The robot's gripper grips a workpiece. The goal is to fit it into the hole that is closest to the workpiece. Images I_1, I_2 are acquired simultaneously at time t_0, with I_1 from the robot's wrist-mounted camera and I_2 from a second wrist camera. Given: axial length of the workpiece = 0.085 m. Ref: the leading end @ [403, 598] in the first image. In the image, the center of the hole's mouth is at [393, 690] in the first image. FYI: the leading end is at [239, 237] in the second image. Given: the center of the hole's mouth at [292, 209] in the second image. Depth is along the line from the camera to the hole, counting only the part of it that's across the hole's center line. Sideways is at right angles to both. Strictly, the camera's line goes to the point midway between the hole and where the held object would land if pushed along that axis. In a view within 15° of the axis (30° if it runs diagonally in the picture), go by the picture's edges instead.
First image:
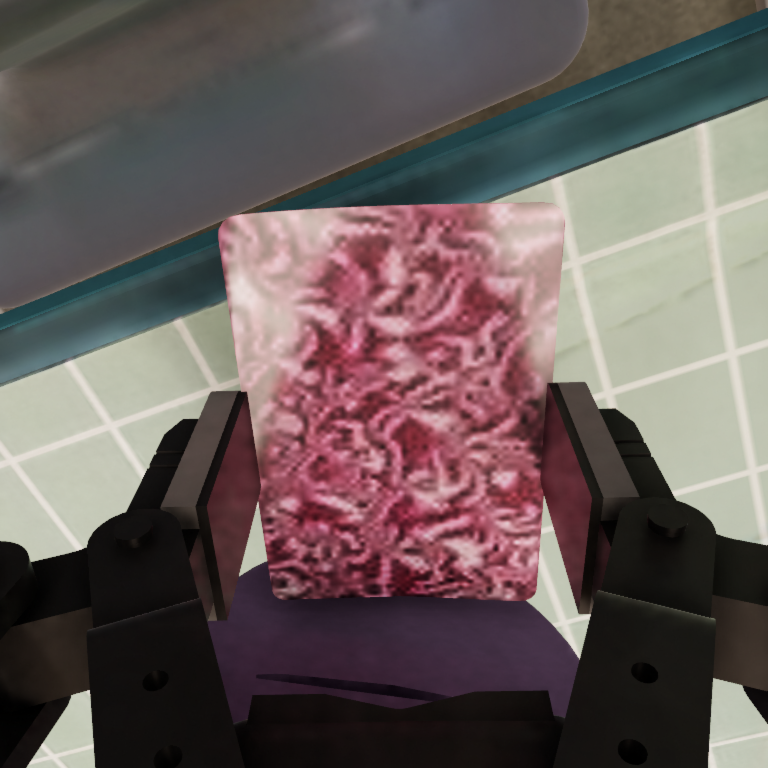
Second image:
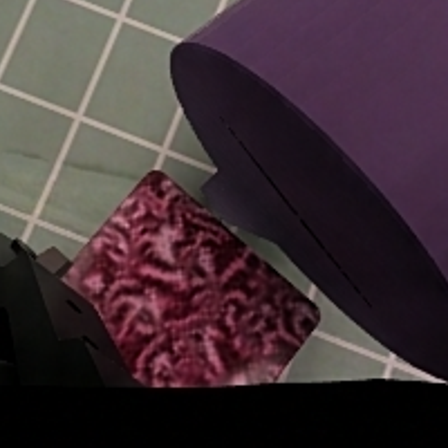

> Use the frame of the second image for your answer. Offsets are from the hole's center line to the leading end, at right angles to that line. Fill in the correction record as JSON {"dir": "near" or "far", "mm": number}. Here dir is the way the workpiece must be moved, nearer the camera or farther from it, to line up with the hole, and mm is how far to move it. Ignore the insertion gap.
{"dir": "near", "mm": 14.2}
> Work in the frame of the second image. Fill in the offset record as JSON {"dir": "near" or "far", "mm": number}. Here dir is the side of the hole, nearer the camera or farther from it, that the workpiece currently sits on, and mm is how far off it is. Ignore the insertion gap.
{"dir": "far", "mm": 14.2}
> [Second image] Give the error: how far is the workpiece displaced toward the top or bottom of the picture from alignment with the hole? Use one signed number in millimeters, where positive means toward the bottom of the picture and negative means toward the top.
-2.7 mm
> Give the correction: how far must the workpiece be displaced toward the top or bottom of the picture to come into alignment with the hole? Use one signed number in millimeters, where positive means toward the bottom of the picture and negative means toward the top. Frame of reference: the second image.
+2.7 mm
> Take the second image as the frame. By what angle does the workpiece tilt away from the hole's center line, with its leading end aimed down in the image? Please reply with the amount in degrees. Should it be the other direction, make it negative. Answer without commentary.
-11
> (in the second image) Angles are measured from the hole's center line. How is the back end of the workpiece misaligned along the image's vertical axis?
Tilted down
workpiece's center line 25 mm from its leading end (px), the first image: [400, 506]
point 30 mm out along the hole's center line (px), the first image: [420, 584]
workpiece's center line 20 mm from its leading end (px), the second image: [187, 300]
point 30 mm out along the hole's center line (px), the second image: [189, 293]
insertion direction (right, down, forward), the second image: [0.79, -0.60, 0.11]
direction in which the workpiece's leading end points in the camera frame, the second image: [0.65, -0.75, 0.12]
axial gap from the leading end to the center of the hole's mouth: 11.6 mm
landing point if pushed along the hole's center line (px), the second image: [274, 209]
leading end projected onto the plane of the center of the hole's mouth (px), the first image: [394, 636]
